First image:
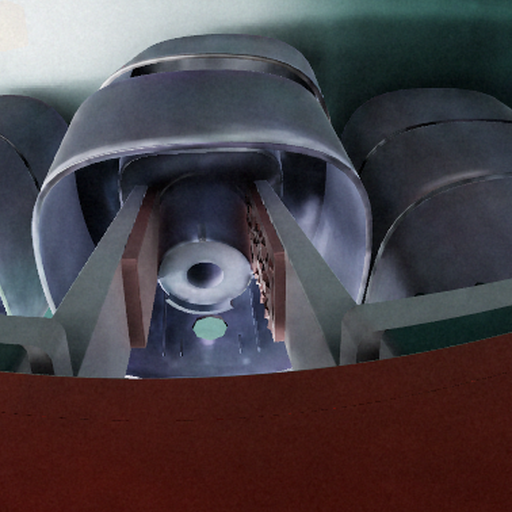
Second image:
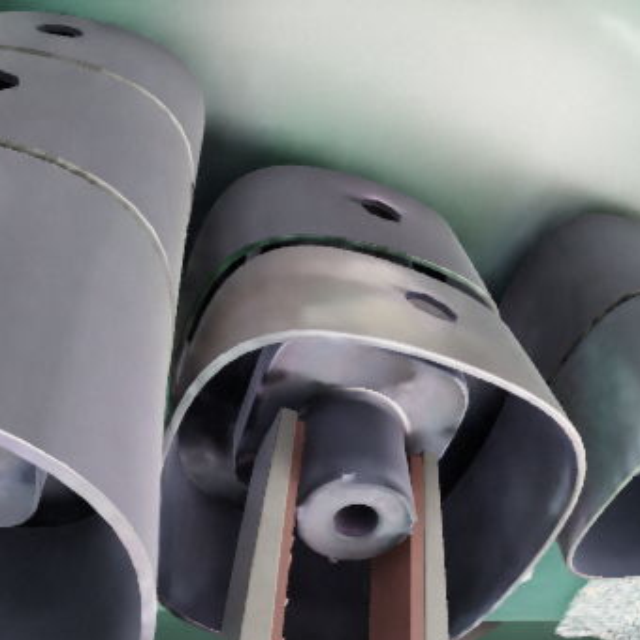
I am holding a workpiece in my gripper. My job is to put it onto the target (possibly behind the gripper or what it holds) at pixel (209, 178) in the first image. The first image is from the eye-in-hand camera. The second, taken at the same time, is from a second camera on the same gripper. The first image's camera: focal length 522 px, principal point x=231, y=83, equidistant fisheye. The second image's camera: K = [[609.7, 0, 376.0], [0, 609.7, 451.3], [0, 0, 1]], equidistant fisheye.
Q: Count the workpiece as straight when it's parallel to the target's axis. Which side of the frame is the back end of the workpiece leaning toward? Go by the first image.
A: Right

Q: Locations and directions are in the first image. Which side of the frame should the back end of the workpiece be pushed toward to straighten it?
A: Left

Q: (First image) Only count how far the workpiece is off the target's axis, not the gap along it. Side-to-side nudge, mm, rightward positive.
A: 1 mm

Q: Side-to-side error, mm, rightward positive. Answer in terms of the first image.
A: -1 mm

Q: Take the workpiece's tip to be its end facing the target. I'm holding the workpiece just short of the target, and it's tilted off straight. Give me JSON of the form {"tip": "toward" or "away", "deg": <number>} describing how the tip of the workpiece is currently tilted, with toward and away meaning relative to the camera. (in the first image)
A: {"tip": "toward", "deg": 6}

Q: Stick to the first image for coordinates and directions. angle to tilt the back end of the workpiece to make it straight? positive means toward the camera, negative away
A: +6°
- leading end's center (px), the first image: x=201, y=191
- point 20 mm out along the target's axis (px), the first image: x=202, y=206
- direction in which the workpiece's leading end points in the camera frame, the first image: [-0.07, -0.39, 0.92]
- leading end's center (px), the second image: x=342, y=414
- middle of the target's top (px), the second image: x=331, y=385
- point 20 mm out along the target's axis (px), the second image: x=342, y=442
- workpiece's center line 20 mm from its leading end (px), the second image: x=348, y=465
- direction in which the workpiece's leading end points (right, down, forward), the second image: [-0.11, -0.61, 0.78]
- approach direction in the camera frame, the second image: [-0.18, -0.75, 0.64]
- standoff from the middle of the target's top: 10 mm
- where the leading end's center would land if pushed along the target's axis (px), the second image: x=336, y=386
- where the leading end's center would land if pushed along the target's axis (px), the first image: x=205, y=177

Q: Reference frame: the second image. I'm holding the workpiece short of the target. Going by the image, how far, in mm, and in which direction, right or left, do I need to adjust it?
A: 1 mm, left

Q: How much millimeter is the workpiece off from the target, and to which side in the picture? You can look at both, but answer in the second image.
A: 1 mm to the right
